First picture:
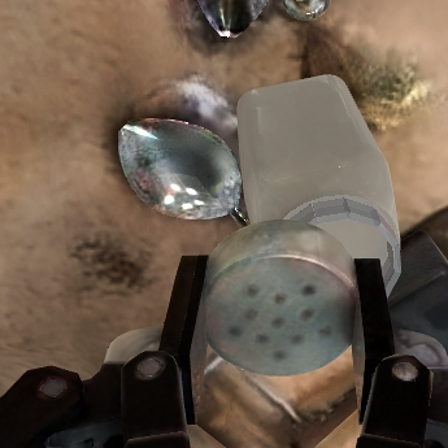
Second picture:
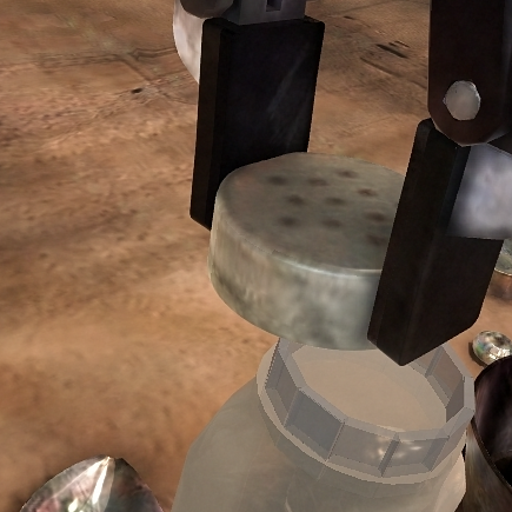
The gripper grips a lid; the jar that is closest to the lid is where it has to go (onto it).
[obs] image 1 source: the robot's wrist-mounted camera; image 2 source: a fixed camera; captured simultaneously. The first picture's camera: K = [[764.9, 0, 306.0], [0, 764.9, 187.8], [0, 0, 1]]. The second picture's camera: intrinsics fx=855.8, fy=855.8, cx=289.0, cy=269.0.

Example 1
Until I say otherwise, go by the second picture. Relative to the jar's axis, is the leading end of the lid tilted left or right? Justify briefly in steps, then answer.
Leading end at [322, 281]
10 mm back along its center line: [332, 233]
If it were straight, that would be at [339, 235]
The difference has a component of 6.9 px left
At about 5.87 px/mm, that's 6.9 / 5.87 = 1.2 mm
Its tail end leans asin(1.2 / 10) = 7° that way, so its leading end points right
=> Right

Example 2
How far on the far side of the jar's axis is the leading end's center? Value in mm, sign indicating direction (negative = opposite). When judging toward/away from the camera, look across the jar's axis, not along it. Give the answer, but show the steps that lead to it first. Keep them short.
The second picture: leading end at [322, 281], jar at [378, 363]
The first picture: leading end at [280, 281], jar at [339, 269]
Let g be the gap along the axis, d the offset away from the second picture's camera, and s the offset to the right in the second picture
s ≈ -14.3 mm
In the second picture it looks 9.0 mm out along the axis: 0.8 g + 0.6 d + 0.04 s = 9.0
In the first picture it looks -1.5 mm out along the axis: 0.55 g - 0.81 d - 0.2 s = -1.5
Solving: g = 5.3 mm, d = 8.9 mm
=> 8.9

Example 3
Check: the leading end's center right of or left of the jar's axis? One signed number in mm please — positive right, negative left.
-14.3
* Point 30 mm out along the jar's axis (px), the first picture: [359, 336]
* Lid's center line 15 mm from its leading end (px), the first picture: [279, 317]
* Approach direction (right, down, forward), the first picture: [-0.12, -0.44, 0.89]
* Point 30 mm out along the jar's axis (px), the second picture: [443, 217]
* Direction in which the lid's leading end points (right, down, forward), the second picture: [-0.16, 0.83, 0.54]
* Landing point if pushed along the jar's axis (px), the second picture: [313, 304]
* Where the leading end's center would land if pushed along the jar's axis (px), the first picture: [278, 270]
